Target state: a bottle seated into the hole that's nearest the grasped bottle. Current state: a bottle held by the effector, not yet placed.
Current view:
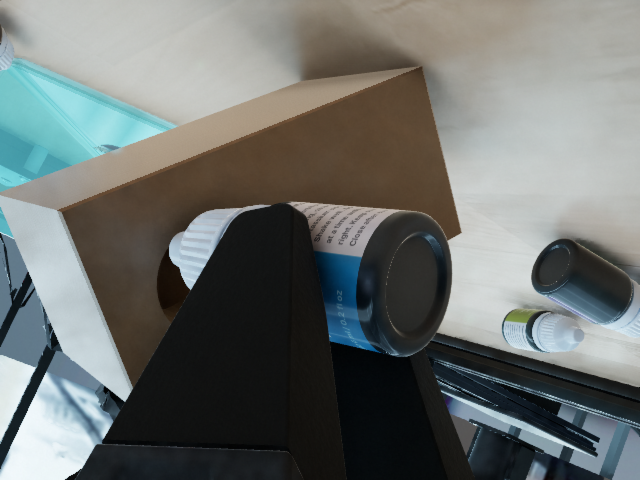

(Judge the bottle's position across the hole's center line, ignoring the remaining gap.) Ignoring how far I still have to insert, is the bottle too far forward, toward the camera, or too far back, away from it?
It's too far forward.
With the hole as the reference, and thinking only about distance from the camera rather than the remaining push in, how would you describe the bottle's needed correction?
Further from the camera
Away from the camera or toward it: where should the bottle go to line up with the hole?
Away from it
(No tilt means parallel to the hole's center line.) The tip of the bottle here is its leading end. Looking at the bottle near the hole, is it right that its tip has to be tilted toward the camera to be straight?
No
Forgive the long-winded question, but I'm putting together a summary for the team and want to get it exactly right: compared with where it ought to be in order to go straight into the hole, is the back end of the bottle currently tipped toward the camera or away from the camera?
Away
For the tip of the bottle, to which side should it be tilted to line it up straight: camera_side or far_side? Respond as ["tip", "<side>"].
["tip", "far_side"]
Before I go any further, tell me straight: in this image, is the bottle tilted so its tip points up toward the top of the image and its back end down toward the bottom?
No
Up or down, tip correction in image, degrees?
Up 5°
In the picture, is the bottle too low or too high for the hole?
It's too high in the picture.
